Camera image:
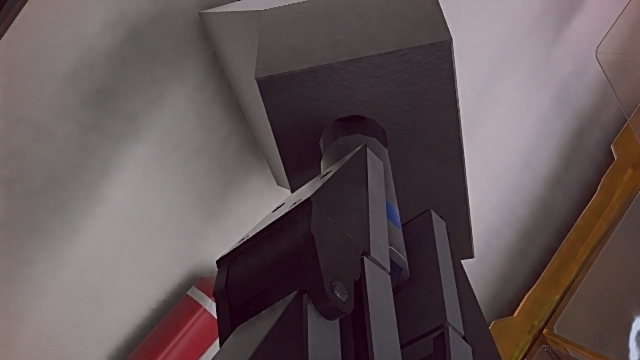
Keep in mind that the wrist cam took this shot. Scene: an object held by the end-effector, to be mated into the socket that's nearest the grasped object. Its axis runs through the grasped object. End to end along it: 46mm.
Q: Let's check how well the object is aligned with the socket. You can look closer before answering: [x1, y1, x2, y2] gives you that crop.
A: [290, 70, 430, 210]
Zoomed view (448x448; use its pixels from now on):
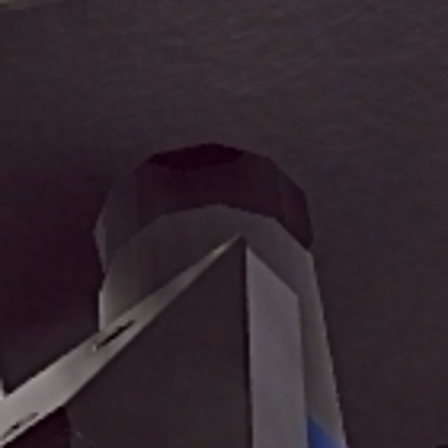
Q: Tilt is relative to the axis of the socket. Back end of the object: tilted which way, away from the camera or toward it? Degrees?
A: Toward the camera, 3°
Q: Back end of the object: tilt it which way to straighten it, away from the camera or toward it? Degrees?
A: Away from the camera, 3°
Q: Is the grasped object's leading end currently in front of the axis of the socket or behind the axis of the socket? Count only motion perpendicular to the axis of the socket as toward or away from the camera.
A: in front
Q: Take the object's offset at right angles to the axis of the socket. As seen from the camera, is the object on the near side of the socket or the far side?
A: near
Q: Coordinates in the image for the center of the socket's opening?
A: (203, 235)
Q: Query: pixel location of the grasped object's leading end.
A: (209, 297)
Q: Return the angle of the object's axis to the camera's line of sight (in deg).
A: 34°
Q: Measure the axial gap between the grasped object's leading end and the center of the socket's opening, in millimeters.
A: 12.9 mm
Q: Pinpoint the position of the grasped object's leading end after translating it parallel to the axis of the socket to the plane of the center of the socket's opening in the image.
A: (202, 213)
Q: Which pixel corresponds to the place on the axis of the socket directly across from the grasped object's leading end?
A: (211, 319)
